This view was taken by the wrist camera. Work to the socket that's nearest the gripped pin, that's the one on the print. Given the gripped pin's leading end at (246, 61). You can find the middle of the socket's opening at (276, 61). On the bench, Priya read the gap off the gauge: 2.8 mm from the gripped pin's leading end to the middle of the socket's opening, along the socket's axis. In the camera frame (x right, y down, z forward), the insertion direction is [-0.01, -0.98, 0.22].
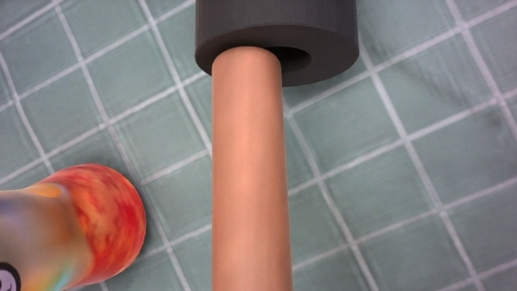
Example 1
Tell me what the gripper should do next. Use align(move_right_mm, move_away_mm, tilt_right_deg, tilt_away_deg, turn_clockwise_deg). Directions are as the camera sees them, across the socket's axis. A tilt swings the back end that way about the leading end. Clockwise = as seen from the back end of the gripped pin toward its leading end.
align(11.9, 7.4, -1, 8, 0)
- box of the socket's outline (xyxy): [241, 46, 311, 73]
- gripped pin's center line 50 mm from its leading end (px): (249, 186)
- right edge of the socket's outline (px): (312, 60)
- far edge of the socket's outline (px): (275, 73)
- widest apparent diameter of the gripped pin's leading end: 64 px
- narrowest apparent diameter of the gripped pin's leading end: 33 px
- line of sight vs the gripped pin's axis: 59 degrees
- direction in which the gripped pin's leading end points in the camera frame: [-0.03, -0.93, 0.36]
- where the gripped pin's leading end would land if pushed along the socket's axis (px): (246, 54)
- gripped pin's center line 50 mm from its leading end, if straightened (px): (247, 190)
